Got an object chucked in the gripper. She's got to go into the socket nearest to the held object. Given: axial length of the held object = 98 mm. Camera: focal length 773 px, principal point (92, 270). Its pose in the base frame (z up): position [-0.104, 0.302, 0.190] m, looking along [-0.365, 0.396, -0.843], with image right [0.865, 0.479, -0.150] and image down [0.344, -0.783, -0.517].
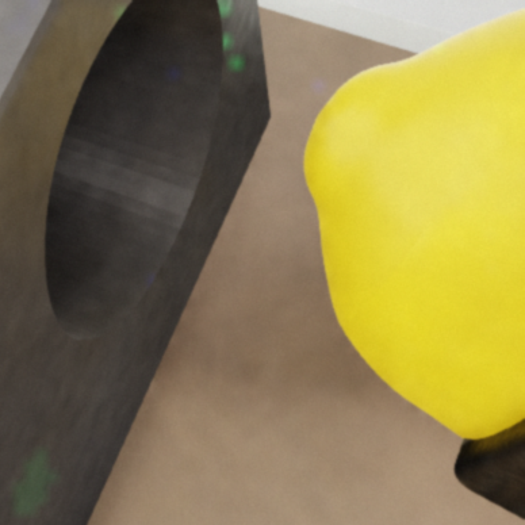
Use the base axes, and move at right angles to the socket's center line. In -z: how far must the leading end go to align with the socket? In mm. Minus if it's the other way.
14.9
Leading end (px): (317, 115)
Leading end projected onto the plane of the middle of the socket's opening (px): (161, 71)
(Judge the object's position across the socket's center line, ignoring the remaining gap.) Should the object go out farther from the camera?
Yes
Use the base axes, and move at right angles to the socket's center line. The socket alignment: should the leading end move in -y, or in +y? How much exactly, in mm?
9.0 mm -y
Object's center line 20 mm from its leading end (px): (440, 179)
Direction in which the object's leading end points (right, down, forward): [-0.84, -0.51, 0.20]
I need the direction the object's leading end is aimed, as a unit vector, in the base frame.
[-0.97, 0.07, 0.22]
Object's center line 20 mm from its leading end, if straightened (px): (454, 153)
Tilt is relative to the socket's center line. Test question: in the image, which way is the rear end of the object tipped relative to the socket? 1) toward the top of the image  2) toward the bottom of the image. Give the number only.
2
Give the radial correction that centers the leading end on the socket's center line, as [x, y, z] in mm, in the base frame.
[0.0, -9.0, -14.9]
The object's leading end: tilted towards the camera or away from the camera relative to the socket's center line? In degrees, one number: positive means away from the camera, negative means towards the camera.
-7.7
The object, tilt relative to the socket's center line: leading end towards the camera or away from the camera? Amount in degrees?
7.7 degrees towards
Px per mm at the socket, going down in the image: 5.7
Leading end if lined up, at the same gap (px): (289, 216)
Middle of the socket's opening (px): (145, 168)
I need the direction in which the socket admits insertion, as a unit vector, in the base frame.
[-1.00, 0.00, 0.00]
